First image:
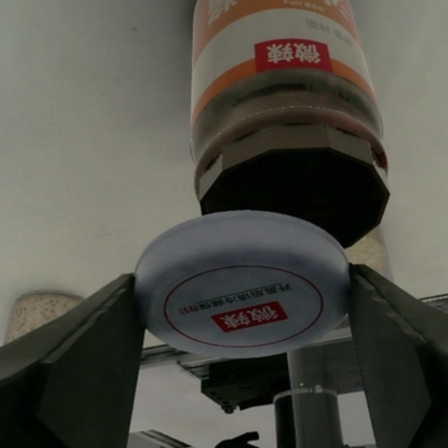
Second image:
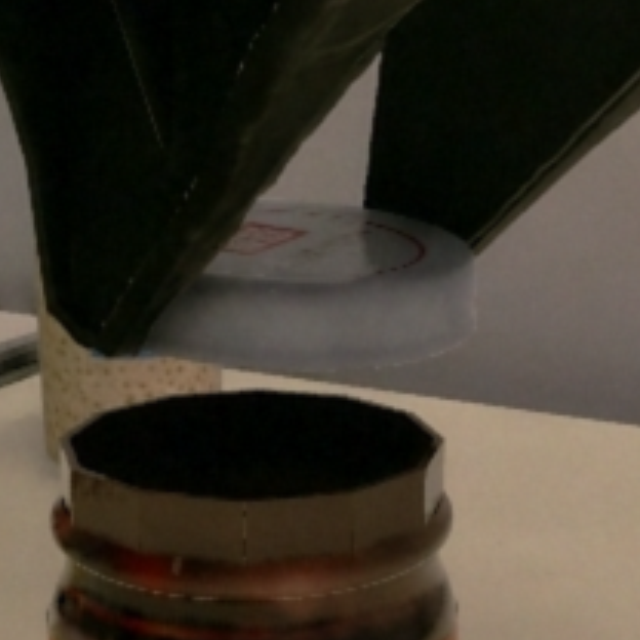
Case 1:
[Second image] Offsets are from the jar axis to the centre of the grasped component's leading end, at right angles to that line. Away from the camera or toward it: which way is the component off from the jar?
away
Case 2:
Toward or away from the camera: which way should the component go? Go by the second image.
Toward the camera
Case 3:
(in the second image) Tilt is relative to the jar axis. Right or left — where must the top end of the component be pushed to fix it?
It must be pushed to the left.
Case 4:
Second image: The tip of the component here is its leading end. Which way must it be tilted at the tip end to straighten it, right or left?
right
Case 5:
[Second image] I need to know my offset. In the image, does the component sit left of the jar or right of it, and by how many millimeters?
Right of it, 3.3 mm
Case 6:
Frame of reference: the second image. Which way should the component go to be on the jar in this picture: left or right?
left
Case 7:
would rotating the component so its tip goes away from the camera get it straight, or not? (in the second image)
no
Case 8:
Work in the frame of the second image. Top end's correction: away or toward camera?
away
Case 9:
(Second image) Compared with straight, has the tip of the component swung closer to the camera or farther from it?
farther
